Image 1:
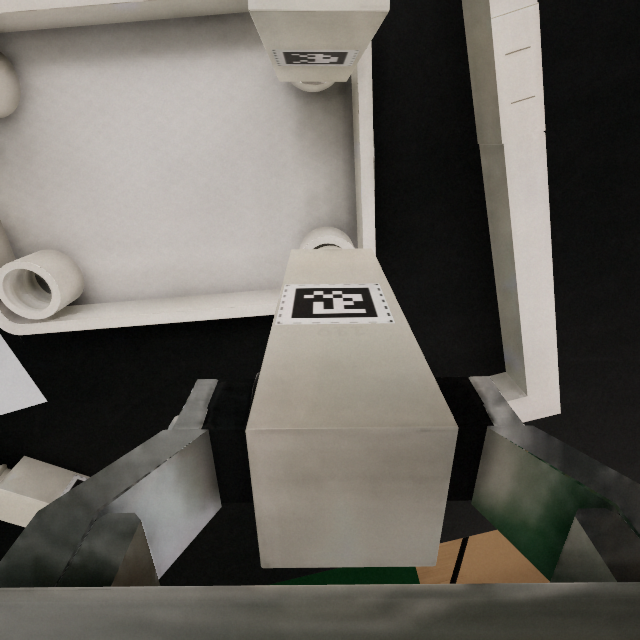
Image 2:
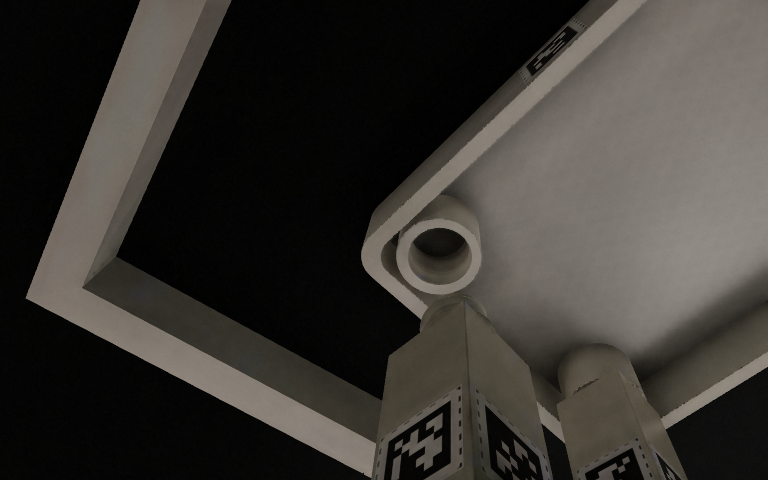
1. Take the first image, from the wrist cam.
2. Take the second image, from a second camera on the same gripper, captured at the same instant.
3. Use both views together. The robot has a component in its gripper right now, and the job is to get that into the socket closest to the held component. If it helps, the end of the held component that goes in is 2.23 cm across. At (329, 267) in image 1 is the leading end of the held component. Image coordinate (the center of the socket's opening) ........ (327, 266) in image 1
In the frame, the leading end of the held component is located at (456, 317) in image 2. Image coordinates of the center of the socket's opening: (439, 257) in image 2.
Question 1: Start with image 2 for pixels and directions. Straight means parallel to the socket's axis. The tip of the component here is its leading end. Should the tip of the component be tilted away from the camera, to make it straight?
No
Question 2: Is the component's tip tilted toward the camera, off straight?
No.
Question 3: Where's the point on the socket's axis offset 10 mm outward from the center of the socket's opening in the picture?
(439, 269)
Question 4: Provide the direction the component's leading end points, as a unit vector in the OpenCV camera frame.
[0.09, -0.40, 0.91]
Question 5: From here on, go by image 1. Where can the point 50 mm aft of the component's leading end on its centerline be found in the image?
(333, 312)
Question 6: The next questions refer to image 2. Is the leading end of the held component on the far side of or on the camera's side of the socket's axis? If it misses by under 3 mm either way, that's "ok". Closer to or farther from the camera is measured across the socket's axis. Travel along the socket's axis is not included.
far side
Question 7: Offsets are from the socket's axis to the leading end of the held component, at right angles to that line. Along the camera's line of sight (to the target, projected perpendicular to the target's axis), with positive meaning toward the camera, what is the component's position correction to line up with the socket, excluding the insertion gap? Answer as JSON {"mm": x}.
{"mm": 6.3}
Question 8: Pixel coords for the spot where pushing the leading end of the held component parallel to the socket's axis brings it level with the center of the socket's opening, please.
(456, 271)
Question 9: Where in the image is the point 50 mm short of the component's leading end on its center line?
(460, 413)
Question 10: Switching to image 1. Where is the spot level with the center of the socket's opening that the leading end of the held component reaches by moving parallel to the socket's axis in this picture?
(326, 249)
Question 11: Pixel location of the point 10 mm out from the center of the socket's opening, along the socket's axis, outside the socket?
(328, 271)
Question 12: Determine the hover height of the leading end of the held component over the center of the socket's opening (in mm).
32.7 mm
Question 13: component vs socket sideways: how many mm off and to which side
0.7 mm, left
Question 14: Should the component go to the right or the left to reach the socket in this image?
The right
